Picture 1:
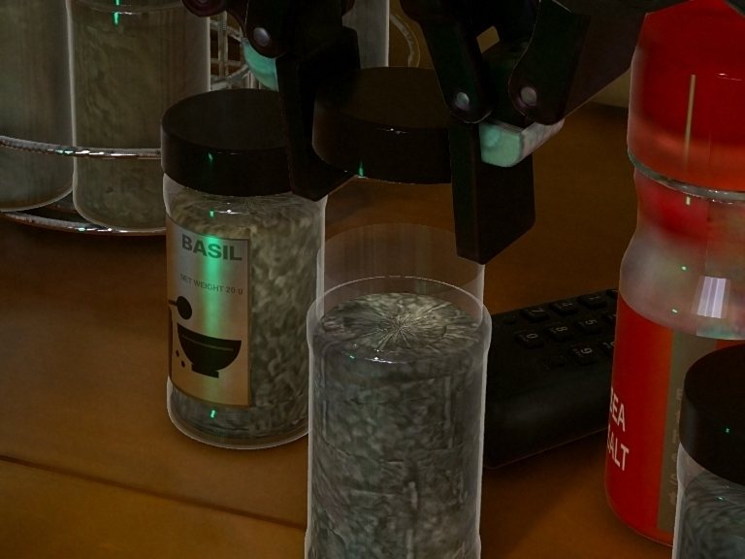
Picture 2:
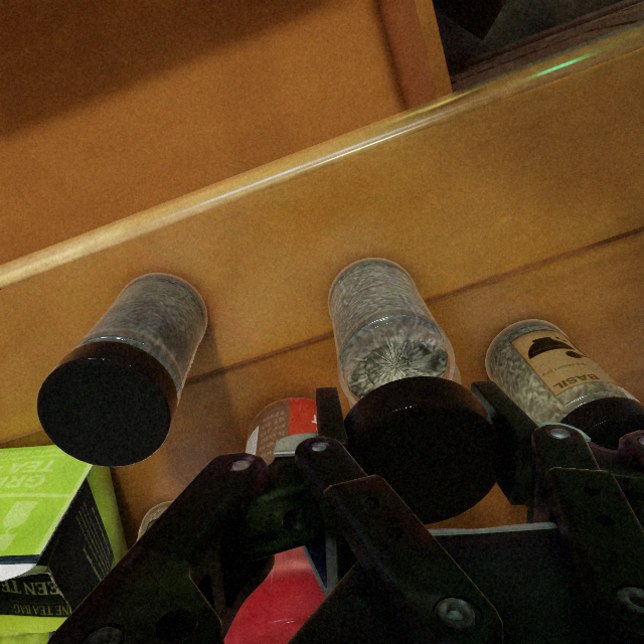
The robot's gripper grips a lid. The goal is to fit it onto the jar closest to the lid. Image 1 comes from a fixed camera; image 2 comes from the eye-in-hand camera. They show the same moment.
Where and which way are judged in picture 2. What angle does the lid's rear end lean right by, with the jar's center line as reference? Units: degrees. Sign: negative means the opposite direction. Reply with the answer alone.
-1

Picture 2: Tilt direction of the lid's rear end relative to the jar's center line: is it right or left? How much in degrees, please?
1° left

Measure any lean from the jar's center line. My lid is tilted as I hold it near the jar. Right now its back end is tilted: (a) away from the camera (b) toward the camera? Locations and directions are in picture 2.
a

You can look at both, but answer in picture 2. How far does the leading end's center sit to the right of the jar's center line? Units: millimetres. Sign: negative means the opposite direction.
-2.2
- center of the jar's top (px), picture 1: (399, 313)
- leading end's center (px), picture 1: (409, 149)
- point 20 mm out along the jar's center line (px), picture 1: (401, 237)
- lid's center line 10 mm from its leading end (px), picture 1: (412, 108)
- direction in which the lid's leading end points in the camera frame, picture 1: [-0.07, 0.92, 0.39]
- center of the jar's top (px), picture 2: (397, 370)
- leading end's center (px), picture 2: (414, 438)
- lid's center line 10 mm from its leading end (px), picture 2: (421, 462)
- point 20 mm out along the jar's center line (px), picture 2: (407, 399)
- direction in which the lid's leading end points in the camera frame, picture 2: [-0.05, -0.47, 0.88]
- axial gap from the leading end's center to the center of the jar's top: 44.0 mm
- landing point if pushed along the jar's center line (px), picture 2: (389, 366)
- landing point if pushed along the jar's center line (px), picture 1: (404, 319)

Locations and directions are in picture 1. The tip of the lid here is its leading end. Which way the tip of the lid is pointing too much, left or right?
It points too much to the left.

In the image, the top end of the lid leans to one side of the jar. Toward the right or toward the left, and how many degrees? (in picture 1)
Toward the right, 3°
